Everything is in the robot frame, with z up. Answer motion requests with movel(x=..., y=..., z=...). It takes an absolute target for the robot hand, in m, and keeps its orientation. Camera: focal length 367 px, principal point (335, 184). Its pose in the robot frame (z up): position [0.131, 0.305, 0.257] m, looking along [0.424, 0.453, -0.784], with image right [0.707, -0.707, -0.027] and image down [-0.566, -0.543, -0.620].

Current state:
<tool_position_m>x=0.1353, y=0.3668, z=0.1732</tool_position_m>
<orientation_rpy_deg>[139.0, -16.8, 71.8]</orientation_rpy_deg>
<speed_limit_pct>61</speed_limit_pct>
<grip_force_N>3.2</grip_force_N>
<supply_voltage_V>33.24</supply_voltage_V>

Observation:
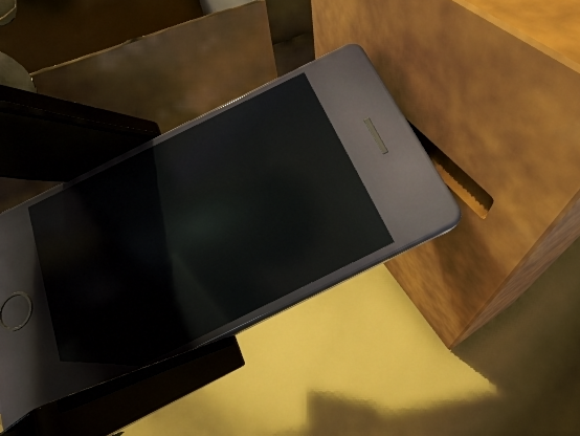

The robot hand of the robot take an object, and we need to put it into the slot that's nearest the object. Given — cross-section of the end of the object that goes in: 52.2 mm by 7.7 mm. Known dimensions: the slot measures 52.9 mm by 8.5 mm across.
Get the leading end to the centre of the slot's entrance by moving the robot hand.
movel(x=0.1411, y=0.3674, z=0.1639)
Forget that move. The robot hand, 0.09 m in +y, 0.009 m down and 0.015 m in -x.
movel(x=0.1203, y=0.4568, z=0.1642)
